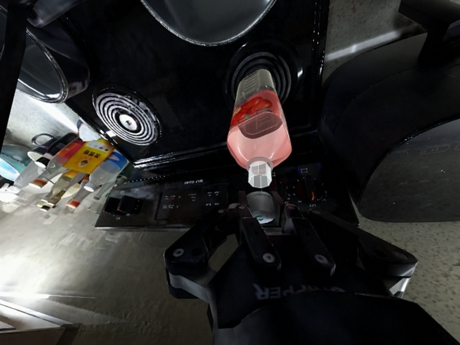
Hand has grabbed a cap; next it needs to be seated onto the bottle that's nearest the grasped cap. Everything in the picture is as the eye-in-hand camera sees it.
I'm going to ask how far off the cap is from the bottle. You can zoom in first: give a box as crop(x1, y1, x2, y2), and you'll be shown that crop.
crop(220, 150, 320, 250)
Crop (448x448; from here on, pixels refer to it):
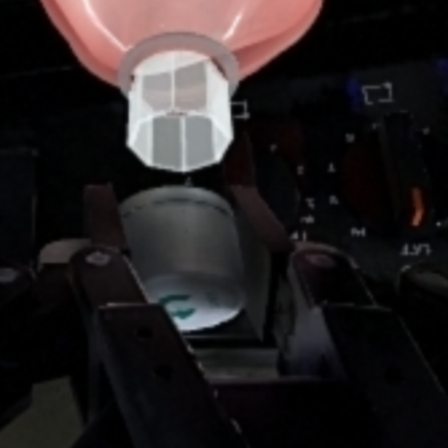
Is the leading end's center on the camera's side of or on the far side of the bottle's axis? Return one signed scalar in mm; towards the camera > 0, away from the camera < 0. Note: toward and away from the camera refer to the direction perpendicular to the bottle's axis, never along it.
-15
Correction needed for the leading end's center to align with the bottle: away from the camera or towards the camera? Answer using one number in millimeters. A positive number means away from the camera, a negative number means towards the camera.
-15
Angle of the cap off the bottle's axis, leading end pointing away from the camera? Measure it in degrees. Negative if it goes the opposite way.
+0.9
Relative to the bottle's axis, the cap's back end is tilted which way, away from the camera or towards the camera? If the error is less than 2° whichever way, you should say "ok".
ok
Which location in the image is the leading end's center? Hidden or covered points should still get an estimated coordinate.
(170,220)
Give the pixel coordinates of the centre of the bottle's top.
(178,142)
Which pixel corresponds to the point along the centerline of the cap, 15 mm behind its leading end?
(178,273)
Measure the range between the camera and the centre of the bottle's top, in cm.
16.7 cm
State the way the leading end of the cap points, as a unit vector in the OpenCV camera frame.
[0.00, -0.73, 0.69]
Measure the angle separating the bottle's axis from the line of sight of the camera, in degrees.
51.5
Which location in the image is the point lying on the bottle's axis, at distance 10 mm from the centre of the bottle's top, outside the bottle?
(179,174)
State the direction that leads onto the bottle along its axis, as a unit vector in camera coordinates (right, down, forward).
[0.12, -0.74, 0.66]
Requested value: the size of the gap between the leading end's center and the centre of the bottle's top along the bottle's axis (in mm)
14
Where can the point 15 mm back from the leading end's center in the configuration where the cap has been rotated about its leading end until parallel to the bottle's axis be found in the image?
(171,274)
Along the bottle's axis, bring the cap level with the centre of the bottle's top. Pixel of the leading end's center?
(169,175)
